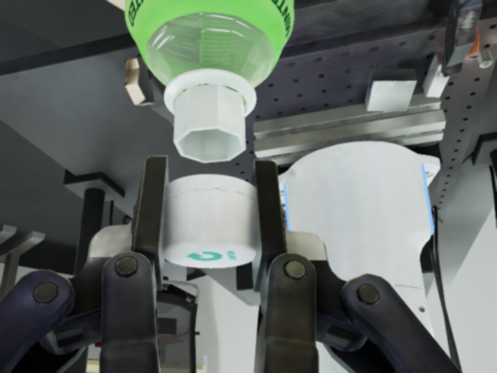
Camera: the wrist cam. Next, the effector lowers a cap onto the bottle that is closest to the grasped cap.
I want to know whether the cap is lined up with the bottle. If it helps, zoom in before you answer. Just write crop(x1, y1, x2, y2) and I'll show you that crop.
crop(100, 70, 310, 280)
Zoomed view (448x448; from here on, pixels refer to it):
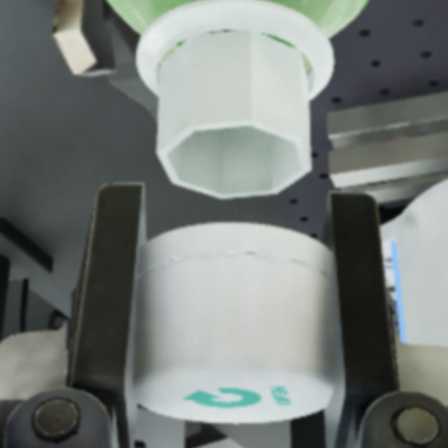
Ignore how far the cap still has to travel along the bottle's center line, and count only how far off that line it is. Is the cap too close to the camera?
Yes.
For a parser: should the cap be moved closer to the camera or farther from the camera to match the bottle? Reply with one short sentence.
It should be moved farther from the camera.
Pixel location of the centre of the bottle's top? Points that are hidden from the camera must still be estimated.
(234, 162)
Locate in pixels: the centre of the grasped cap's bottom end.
(236, 263)
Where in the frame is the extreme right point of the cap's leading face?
(336, 264)
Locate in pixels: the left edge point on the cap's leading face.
(134, 262)
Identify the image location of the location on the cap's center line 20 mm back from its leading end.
(234, 394)
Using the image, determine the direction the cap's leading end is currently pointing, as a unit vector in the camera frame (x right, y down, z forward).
[-0.02, -0.91, 0.41]
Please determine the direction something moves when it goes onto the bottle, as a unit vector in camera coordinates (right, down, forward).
[-0.03, -0.90, 0.43]
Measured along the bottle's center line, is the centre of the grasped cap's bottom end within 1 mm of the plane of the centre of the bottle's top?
no
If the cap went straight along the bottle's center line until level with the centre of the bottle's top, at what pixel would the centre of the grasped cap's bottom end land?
(236, 154)
